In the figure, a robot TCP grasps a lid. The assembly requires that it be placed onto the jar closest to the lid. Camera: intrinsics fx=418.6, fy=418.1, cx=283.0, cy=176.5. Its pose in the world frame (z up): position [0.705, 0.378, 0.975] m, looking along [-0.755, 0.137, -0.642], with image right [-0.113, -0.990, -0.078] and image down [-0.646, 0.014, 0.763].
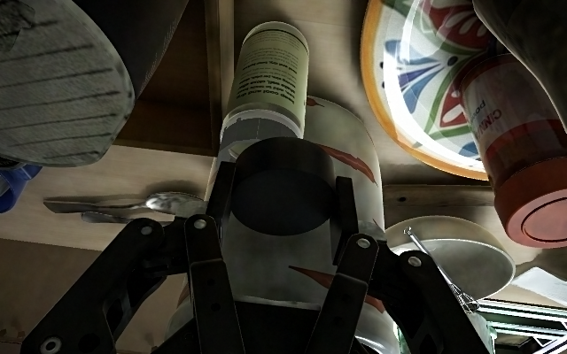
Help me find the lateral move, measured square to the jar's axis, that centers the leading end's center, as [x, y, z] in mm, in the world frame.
[-8.6, 15.7, 0.0]
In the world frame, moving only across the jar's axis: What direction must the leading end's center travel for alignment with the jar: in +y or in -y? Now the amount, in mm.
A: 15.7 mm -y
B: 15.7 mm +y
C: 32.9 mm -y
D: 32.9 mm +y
B
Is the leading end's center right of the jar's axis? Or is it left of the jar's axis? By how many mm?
13.4 mm right
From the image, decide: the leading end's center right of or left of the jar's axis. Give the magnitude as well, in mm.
13.4 mm right
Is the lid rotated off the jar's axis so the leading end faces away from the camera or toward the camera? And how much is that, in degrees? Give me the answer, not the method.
3° away
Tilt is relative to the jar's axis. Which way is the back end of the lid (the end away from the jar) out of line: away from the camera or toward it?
Toward it
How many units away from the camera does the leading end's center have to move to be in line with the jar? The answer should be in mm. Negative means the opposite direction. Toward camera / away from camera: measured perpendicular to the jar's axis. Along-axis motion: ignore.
+11.8
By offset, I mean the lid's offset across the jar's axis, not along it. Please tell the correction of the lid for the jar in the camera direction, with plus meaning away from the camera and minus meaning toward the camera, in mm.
+11.8 mm
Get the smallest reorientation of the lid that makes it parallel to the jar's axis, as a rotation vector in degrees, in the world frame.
[-3, -3, 0]
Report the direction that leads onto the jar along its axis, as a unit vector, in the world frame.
[0.00, 0.00, -1.00]
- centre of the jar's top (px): [257, 168]
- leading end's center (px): [283, 174]
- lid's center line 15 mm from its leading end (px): [283, 197]
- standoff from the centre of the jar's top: 11.4 mm
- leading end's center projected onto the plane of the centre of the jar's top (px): [285, 157]
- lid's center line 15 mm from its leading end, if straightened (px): [281, 198]
